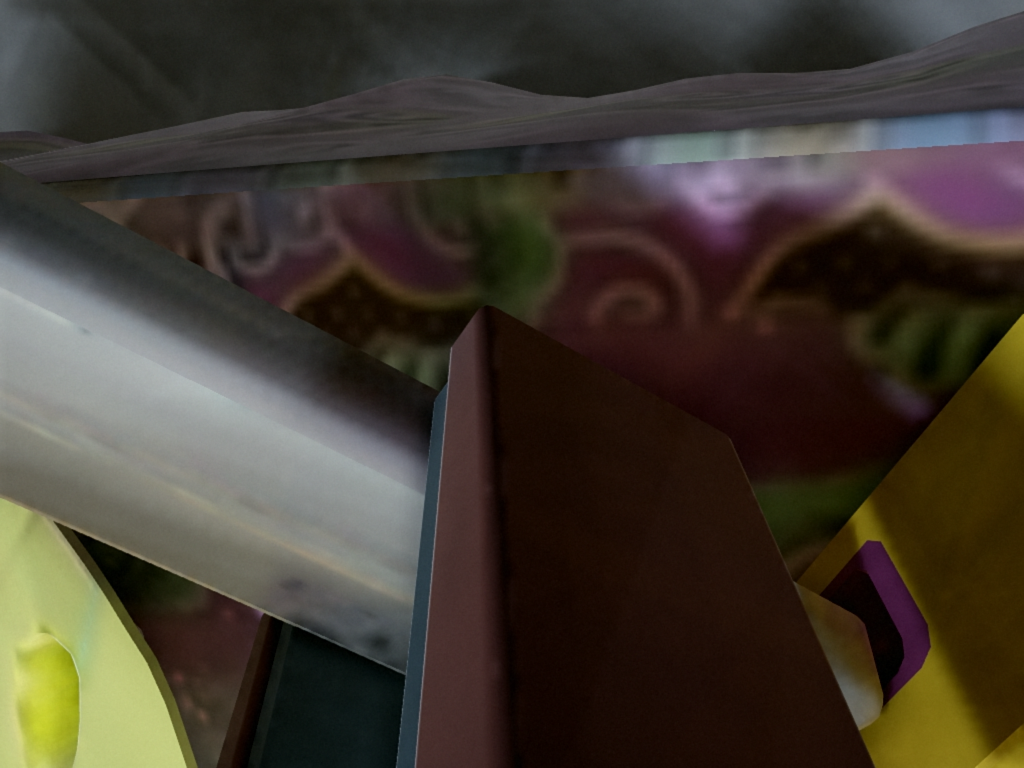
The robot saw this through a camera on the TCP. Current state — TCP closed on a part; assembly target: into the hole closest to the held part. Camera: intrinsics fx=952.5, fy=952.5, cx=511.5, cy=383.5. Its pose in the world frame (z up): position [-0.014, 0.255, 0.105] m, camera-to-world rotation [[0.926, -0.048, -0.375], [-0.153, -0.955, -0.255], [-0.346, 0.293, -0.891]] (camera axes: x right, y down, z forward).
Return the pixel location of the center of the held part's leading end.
x=800, y=723
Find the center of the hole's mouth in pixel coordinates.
x=805, y=694
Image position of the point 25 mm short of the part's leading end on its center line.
x=538, y=593
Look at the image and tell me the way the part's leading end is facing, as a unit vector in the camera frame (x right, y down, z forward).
[0.85, 0.47, 0.25]
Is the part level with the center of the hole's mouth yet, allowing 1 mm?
Yes
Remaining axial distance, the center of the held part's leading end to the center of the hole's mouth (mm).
0.8 mm
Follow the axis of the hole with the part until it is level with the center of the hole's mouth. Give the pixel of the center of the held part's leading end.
x=809, y=726
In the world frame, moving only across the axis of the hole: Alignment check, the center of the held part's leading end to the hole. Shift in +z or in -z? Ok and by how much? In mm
2.4 mm -z
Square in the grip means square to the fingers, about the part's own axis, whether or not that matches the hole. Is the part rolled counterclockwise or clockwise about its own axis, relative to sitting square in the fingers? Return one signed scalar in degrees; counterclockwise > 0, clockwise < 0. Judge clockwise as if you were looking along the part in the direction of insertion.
-5
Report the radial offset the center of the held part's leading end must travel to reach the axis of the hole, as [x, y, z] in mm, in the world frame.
[-0.4, 1.3, -2.4]
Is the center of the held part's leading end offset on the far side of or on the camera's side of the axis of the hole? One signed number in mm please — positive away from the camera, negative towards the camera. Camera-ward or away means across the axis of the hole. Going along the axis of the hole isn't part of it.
-1.5
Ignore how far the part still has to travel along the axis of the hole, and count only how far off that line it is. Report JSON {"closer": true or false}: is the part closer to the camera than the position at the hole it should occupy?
{"closer": true}
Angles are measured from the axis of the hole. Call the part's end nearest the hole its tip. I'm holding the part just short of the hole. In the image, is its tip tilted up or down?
Down
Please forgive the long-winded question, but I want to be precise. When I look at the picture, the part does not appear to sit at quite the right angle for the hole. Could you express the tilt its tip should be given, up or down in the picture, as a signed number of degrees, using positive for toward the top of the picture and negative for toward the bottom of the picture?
+6°
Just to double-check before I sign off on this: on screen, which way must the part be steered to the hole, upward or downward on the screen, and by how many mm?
Upward, 2.3 mm
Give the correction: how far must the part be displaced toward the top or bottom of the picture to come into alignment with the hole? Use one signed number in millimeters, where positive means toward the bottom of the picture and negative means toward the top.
-2.3 mm
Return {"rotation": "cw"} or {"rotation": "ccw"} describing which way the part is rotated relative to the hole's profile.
{"rotation": "cw"}
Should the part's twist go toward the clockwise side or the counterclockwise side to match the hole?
counterclockwise
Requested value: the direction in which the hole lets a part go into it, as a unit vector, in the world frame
[0.71, -0.56, -0.42]
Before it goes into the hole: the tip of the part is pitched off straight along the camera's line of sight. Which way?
Away from the lens
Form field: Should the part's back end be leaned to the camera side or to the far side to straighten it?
The back end should be leaned 2° to the far side.
